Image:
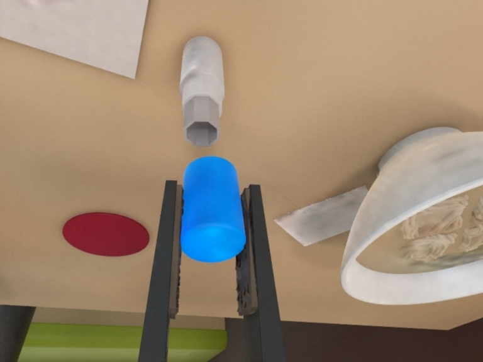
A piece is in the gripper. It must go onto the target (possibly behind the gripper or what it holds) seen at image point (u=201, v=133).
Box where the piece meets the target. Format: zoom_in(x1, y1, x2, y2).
zoom_in(100, 80, 310, 290)
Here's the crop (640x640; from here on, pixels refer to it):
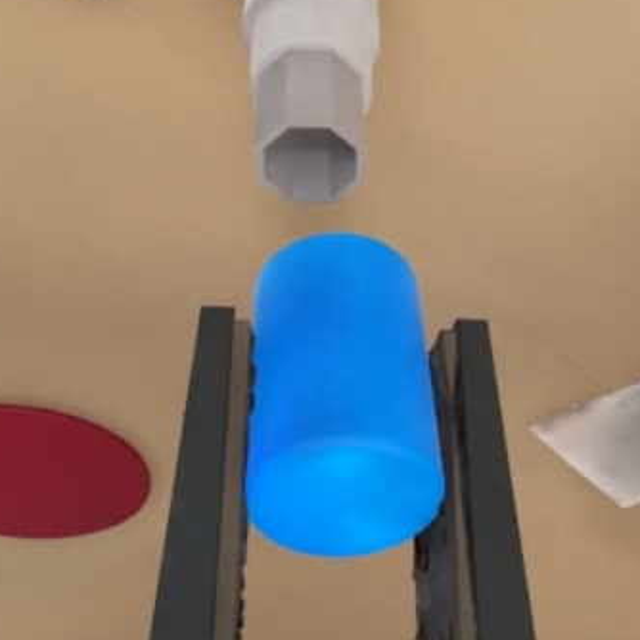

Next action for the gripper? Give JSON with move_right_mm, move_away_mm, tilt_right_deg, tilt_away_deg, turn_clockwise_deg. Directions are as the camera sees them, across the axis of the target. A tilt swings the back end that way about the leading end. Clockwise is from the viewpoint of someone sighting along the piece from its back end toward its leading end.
{"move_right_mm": -4.0, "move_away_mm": -3.3, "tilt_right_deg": -1, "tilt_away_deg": 6, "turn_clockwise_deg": 0}

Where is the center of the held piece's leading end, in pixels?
[337, 295]

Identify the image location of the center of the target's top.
[310, 164]

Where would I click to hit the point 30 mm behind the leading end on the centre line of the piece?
[343, 458]

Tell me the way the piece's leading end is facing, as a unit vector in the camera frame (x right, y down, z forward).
[-0.10, -0.68, 0.72]

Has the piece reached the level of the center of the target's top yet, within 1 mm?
no

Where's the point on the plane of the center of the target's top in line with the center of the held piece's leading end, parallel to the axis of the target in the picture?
[335, 180]
